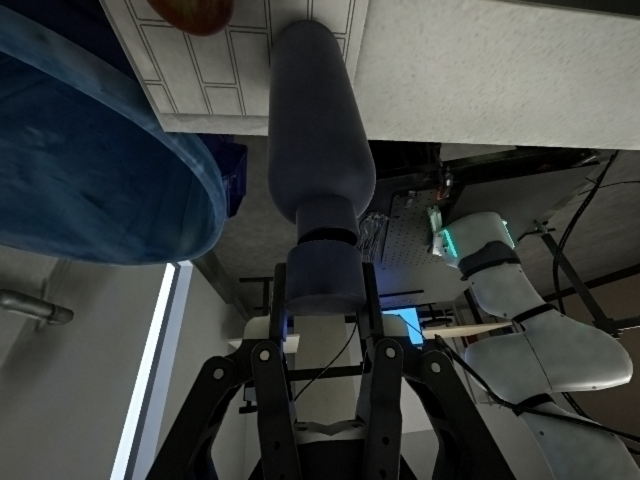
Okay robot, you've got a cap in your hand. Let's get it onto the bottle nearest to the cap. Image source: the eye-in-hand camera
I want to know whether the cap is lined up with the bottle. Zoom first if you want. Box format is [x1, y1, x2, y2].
[260, 190, 420, 350]
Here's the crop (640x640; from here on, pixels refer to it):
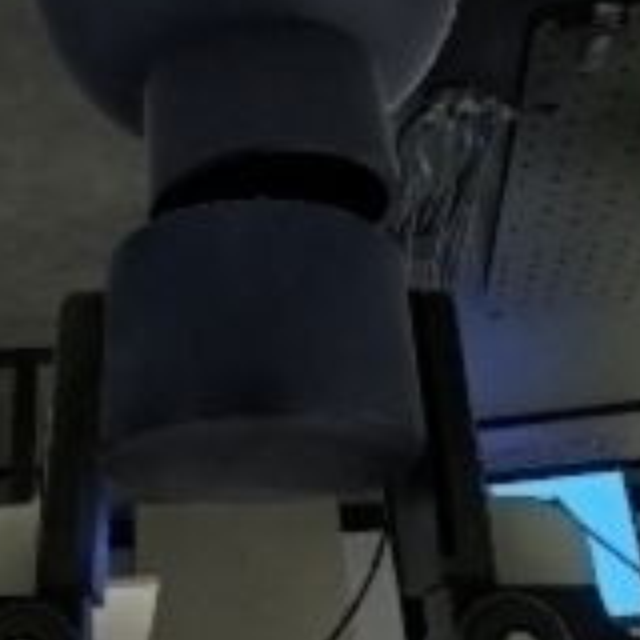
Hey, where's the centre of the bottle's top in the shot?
(276, 215)
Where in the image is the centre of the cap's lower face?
(254, 273)
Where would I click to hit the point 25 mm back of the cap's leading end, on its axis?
(259, 447)
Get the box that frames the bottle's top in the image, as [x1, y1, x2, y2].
[148, 142, 404, 272]
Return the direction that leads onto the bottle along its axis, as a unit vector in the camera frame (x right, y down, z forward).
[-0.09, -0.86, 0.51]
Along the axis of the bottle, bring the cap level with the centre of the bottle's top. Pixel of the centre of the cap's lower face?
(249, 229)
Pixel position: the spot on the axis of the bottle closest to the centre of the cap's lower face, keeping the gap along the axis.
(282, 259)
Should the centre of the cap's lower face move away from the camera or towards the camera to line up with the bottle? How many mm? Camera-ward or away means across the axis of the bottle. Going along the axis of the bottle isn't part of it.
Towards, 3.3 mm
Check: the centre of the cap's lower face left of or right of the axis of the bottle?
Left
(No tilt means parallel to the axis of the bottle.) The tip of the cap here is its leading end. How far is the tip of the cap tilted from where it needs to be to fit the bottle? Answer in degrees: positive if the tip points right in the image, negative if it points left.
+3.9°
